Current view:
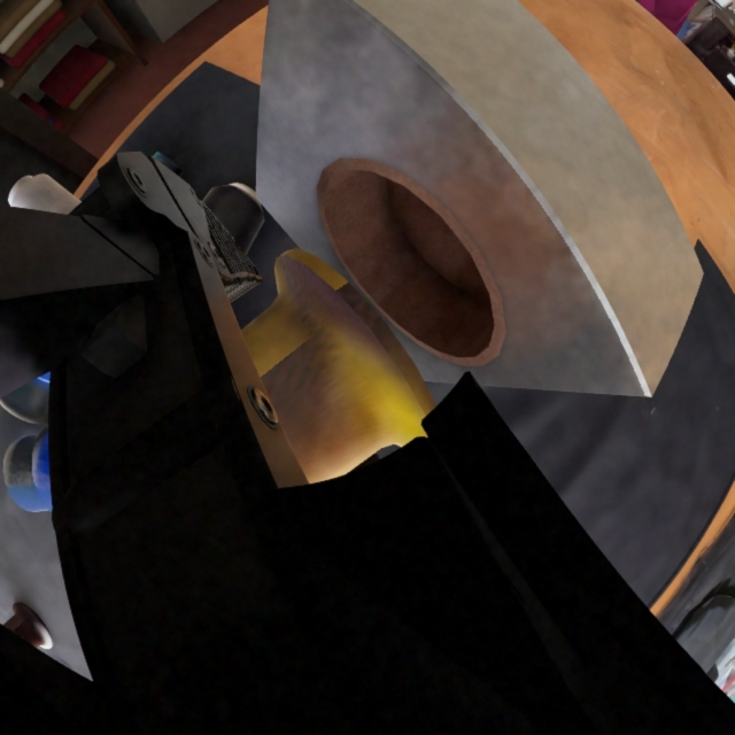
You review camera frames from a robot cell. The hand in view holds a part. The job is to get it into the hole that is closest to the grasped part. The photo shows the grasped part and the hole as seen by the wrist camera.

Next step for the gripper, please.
Swing the part's tail end 4 degrees down in the image, pivoting on its leading end. Shift the part 11.9 mm up in the image. Then push it straight in.
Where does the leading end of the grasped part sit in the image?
[355, 354]
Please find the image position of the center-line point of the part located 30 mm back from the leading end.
[286, 408]
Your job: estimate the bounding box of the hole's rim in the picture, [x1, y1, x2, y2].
[323, 170, 492, 357]
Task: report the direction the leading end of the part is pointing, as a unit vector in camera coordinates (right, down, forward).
[0.76, -0.60, 0.24]
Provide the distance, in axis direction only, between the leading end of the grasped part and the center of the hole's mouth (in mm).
33.2 mm
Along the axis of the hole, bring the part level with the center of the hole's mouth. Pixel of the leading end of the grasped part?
[421, 295]
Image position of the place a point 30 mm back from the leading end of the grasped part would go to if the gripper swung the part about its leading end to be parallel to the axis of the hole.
[290, 414]
